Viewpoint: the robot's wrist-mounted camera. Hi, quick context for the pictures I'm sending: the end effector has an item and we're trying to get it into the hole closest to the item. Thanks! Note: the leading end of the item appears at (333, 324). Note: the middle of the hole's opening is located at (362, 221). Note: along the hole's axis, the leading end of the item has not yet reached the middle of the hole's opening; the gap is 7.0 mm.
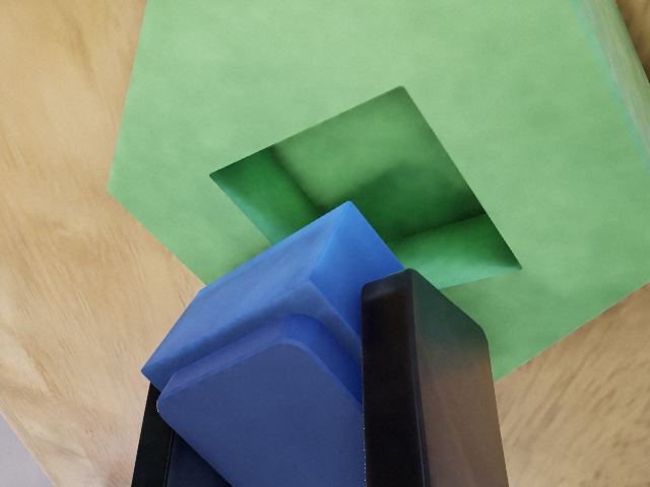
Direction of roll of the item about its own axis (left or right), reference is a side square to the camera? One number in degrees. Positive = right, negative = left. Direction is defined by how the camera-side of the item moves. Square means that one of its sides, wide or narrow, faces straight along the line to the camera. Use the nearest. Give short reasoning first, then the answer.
Across its leading end, its midline runs from (267, 248) to (394, 393)
Square to the camera, that would run from (239, 284) to (429, 364)
So it's rolled about 34° right
So: +34
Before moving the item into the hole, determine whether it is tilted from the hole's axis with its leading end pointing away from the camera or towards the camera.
Away
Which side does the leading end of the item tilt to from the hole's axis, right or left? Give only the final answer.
Right
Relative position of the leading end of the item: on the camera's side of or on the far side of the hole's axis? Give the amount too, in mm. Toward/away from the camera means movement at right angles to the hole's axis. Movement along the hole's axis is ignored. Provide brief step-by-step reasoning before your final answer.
Leading end at (333, 324), hole at (362, 221)
Gap along the axis ≈ 7.0 mm
Pushed straight in, it lands at (344, 290)
Its miss has a component of 70.8 px away from the camera
Scale that way ≈ 4.29 px/mm
Offset = 70.8 / 4.29 = 16.5 mm
So: Far side, 16.5 mm
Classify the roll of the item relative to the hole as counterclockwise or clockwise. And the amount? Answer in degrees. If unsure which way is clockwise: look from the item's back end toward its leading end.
Counterclockwise, 7°
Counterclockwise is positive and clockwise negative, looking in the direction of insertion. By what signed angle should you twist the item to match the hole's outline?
-7°
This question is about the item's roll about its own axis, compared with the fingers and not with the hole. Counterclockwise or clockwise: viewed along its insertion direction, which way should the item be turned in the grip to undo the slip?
It should be turned clockwise in the grip.
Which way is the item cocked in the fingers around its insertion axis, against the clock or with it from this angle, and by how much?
Against the clock, 7°
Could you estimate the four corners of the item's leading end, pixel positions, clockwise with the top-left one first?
(198, 290), (350, 198), (480, 361), (320, 420)
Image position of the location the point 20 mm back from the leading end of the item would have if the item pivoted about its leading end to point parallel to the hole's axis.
(295, 442)
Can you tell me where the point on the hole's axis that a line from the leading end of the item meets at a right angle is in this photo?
(351, 256)
